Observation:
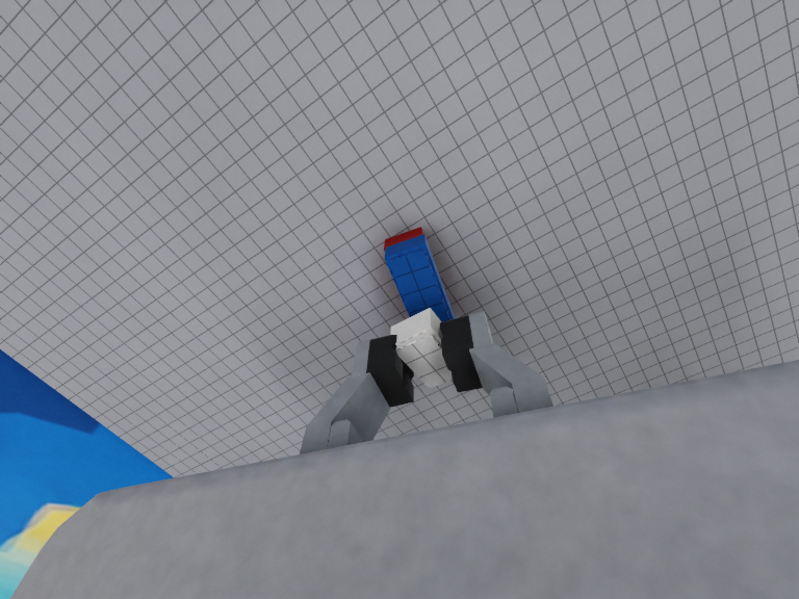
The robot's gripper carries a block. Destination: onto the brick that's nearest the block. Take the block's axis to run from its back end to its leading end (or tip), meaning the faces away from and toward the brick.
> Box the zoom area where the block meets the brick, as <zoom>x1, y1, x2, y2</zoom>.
<zoom>300, 190, 530, 420</zoom>
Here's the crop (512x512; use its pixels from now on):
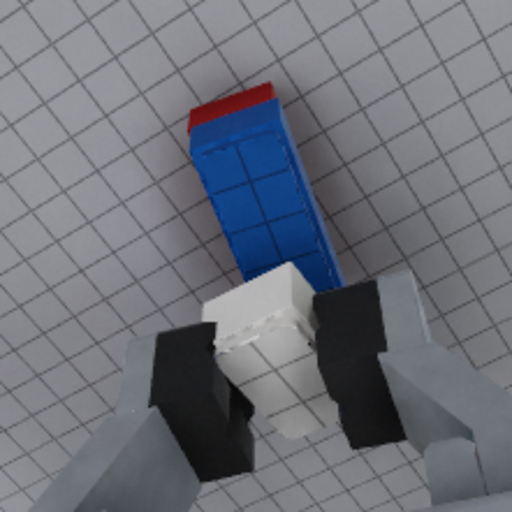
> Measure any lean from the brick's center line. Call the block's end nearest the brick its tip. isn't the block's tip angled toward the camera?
yes
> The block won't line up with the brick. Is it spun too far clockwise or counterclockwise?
It's spun 13° too far counterclockwise.
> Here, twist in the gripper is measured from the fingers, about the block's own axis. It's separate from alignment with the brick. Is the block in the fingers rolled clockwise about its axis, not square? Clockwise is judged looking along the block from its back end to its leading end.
no
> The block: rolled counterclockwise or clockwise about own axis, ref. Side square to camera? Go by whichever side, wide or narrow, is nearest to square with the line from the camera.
counterclockwise
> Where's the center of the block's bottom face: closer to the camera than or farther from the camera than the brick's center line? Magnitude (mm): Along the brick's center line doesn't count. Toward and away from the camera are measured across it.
3.2 mm farther
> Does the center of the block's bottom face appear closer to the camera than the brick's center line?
no
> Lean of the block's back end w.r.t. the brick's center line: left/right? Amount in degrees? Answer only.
1 degree left
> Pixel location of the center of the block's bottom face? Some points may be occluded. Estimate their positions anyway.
(287, 331)
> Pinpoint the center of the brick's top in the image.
(282, 261)
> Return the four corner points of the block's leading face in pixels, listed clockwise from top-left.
(202, 304), (290, 260), (368, 358), (283, 395)
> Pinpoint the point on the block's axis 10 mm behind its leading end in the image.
(288, 378)
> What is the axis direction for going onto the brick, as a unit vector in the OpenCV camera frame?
[0.02, -0.49, 0.87]
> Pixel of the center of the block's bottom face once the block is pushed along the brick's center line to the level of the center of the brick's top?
(283, 277)
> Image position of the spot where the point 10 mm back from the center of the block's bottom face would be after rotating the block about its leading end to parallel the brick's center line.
(289, 371)
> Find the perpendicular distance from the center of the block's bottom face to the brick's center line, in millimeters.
3.2
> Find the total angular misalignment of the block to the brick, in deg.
8
